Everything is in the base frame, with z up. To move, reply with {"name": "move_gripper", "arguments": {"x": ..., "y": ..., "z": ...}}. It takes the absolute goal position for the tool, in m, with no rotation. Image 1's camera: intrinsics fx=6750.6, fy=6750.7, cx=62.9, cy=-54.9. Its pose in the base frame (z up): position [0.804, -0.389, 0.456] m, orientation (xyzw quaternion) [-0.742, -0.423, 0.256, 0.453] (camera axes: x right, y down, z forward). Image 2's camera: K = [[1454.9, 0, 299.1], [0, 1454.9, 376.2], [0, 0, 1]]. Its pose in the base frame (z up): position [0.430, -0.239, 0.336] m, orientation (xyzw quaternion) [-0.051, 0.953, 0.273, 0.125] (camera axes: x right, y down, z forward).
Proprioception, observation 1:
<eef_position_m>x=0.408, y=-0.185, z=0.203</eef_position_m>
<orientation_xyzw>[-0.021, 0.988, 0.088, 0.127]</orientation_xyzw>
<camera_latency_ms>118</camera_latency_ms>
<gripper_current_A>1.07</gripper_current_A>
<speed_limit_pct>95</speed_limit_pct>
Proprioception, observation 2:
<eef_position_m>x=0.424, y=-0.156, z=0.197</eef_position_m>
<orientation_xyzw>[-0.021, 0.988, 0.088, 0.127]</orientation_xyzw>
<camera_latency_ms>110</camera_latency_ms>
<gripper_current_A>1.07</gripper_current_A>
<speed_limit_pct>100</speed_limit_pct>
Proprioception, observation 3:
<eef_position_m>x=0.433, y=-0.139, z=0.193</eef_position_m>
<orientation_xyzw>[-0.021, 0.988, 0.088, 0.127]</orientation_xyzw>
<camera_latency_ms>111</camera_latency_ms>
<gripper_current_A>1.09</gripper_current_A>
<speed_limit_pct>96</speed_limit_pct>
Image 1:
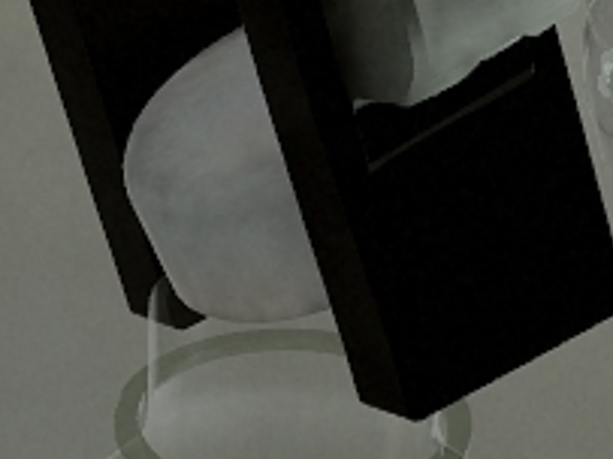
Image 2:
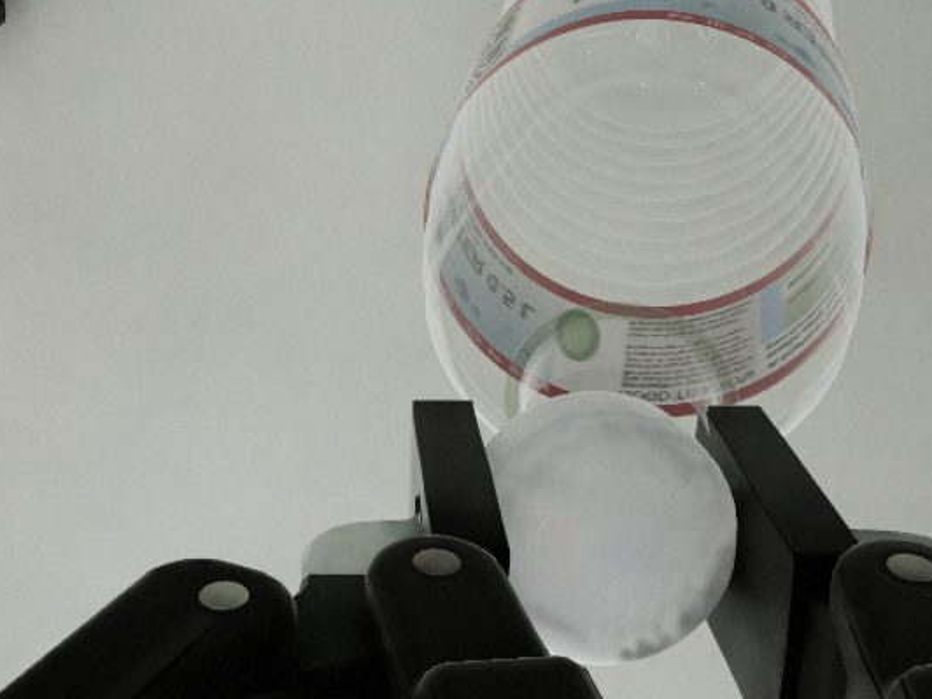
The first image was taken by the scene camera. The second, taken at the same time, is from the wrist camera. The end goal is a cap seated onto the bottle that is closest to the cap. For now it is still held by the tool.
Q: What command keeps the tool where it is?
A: {"name": "move_gripper", "arguments": {"x": 0.433, "y": -0.139, "z": 0.193}}
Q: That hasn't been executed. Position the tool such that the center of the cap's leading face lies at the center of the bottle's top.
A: {"name": "move_gripper", "arguments": {"x": 0.432, "y": -0.142, "z": 0.185}}
